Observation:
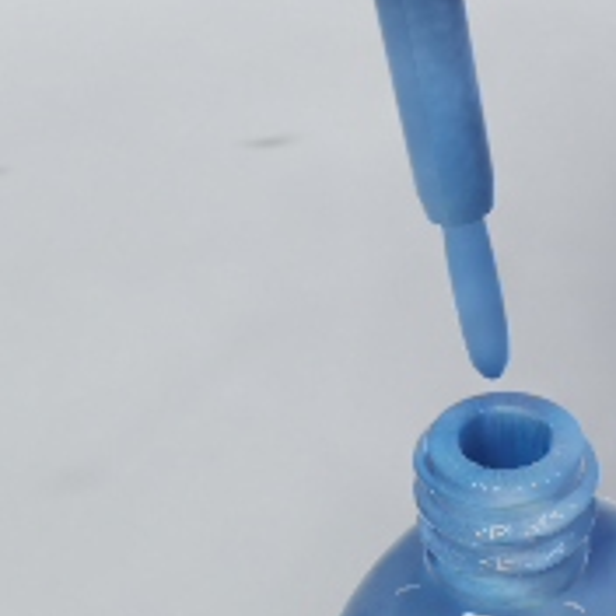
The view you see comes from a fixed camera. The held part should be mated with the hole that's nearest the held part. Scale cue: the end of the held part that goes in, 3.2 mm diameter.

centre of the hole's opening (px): [504, 436]
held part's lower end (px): [493, 373]
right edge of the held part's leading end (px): [513, 370]
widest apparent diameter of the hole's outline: 93 px
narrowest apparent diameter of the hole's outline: 58 px
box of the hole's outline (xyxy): [458, 407, 551, 466]
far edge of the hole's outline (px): [504, 407]
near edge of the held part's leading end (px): [493, 386]
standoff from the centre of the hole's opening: 2.9 mm
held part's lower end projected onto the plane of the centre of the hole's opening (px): [493, 407]
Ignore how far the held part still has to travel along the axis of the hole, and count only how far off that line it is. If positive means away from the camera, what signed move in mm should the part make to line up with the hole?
-3.2 mm
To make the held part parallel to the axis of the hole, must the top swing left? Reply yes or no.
no
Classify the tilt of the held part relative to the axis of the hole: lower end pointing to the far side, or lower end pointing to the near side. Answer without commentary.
far side
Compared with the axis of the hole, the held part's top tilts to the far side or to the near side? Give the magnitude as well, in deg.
4 degrees to the near side
